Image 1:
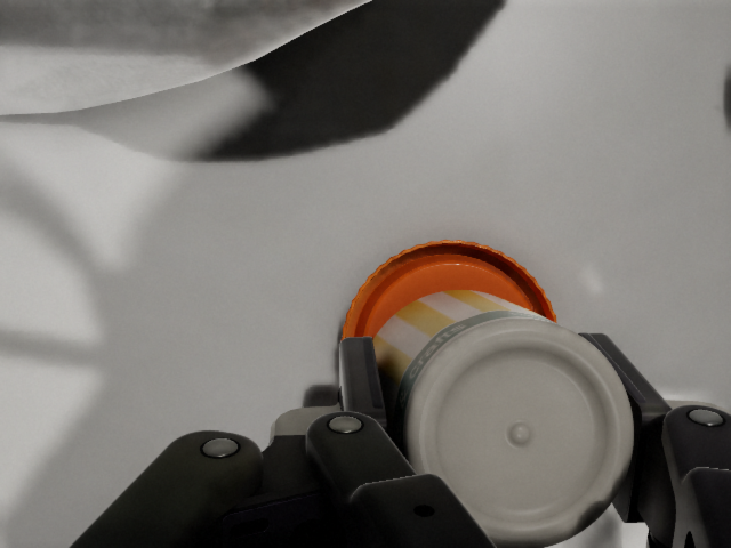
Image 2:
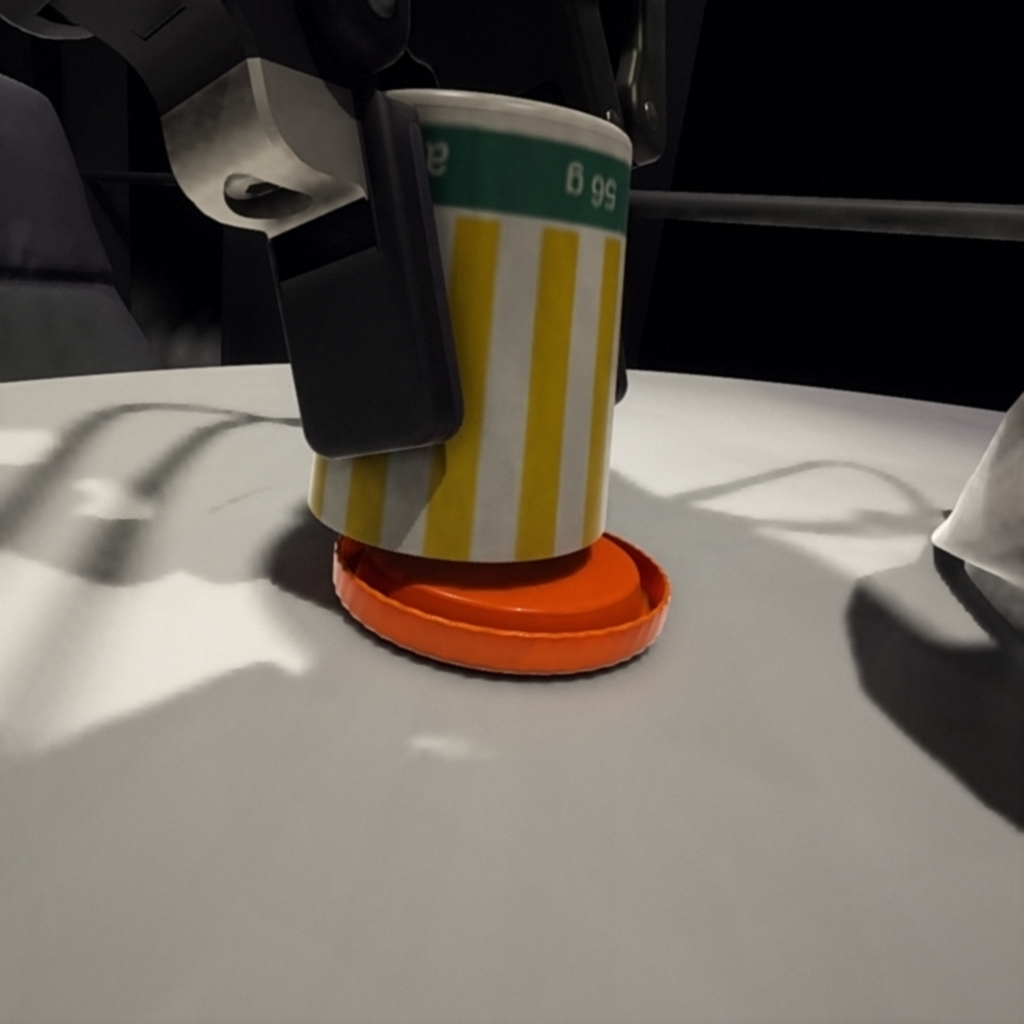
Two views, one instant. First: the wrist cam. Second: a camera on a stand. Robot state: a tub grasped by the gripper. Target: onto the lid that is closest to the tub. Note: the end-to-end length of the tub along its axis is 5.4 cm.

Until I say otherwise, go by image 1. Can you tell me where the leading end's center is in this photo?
(460,392)
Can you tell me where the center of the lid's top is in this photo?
(452,351)
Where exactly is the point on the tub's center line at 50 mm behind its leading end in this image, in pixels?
(516,431)
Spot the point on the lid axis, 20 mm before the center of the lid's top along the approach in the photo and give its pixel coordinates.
(468,357)
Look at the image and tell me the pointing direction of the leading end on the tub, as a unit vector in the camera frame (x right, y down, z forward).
[-0.07, 0.01, 1.00]
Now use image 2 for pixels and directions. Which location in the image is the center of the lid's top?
(506,547)
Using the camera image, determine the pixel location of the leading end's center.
(459,504)
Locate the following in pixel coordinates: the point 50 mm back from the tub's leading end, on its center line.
(491,158)
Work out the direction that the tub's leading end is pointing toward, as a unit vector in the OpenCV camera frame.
[-0.11, 0.94, 0.32]
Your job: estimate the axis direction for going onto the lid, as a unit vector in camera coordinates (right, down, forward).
[-0.13, 0.94, 0.31]
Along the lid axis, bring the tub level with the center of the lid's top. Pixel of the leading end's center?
(456,532)
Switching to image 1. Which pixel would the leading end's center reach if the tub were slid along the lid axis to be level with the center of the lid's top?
(457,390)
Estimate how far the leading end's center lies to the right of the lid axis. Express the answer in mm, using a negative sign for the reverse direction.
1.0
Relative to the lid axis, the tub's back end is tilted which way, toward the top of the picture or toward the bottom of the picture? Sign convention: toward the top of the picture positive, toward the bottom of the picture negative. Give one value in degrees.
-0.9
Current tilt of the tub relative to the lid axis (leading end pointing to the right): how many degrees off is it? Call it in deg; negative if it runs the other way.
-1.0
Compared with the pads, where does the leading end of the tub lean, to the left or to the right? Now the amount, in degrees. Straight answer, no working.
Left, 0.8°
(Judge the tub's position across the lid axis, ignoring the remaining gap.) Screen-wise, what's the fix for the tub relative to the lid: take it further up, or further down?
Take it further up on the screen.
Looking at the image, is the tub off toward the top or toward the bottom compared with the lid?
It's off toward the bottom of the image.
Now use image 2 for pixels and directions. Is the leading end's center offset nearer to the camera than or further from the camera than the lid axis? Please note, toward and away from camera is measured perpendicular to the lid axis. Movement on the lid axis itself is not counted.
Further
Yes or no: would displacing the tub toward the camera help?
Yes
